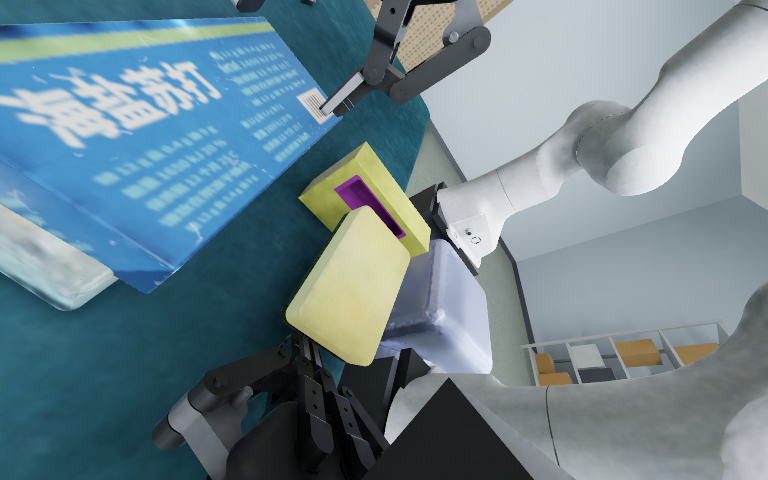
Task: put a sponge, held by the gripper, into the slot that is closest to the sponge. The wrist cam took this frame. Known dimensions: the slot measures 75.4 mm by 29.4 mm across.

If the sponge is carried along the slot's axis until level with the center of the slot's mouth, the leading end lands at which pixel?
(386, 215)
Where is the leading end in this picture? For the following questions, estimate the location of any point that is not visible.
(380, 233)
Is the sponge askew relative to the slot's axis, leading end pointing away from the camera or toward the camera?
toward
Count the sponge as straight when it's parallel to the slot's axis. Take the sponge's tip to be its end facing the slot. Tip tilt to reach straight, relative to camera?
11° away from the camera.
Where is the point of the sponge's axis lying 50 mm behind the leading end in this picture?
(359, 275)
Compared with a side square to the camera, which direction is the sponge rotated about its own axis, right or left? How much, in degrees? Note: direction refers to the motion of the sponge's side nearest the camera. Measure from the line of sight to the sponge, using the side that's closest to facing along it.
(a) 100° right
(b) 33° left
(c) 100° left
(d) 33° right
d
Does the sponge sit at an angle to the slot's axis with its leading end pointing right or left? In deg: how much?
right, 6°
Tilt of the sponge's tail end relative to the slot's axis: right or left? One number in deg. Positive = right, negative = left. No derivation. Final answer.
-6
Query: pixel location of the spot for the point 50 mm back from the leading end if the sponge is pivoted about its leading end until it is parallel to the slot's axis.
(367, 271)
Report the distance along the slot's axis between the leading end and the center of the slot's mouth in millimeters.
29 mm
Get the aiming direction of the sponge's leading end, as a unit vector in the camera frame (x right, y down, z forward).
[0.35, -0.73, 0.59]
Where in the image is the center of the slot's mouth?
(371, 213)
